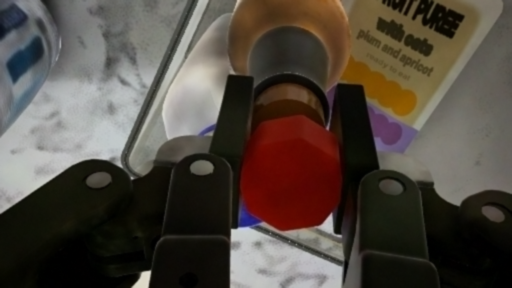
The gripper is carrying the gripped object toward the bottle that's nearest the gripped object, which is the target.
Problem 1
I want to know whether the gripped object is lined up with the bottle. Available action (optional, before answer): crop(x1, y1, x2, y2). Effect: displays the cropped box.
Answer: crop(210, 40, 400, 230)
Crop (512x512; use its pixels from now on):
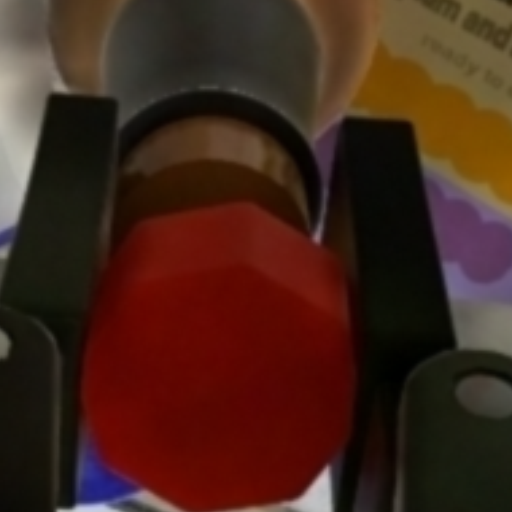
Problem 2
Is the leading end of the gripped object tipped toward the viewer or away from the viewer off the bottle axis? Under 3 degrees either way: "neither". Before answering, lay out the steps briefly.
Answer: If it were straight, the gripped object would be seen about 30° from end-on
It's seen about 26° from end-on
Its rear end leans 30 - 26 = 4° toward the viewer, so its leading end points away from the viewer
So: away
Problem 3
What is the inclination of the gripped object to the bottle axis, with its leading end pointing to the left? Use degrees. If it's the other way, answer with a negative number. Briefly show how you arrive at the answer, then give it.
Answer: Leading end at (220, 326)
10 mm back along its center line: (220, 379)
If it were straight, that would be at (223, 386)
The difference has a component of 2.6 px to the left
At about 11.94 px/mm, that's 2.6 / 11.94 = 0.2 mm
Its rear end leans asin(0.2 / 10) = 1° that way, so its leading end points to the right
So: -1
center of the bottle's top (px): (208, 253)
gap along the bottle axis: 13.3 mm
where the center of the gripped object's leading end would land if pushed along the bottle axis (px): (217, 258)
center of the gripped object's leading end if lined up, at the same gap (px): (210, 321)
